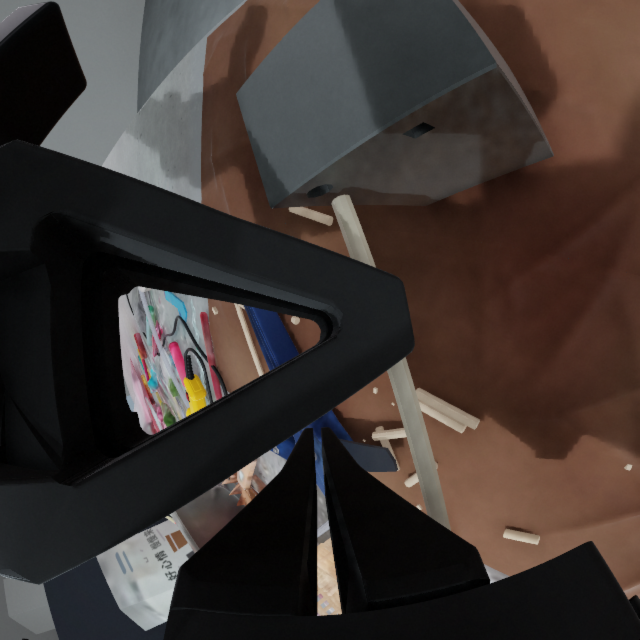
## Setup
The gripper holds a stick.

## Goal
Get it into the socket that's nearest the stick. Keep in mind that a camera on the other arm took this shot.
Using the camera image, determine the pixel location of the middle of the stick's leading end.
(340, 199)
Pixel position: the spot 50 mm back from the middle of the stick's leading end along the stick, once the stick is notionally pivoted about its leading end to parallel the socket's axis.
(407, 421)
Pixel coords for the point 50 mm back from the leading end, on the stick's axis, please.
(416, 431)
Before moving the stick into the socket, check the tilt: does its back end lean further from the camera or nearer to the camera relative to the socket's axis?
Nearer
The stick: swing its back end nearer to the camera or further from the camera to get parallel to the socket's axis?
Further
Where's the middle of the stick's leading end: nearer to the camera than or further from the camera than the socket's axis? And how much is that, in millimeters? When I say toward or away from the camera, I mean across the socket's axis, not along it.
Further, 2.2 mm
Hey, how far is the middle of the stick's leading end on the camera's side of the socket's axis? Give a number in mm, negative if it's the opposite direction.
-2.2
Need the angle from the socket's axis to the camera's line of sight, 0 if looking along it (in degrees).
72°
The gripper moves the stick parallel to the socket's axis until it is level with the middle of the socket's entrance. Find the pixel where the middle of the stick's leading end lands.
(336, 188)
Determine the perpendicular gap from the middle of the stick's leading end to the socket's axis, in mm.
4.1 mm
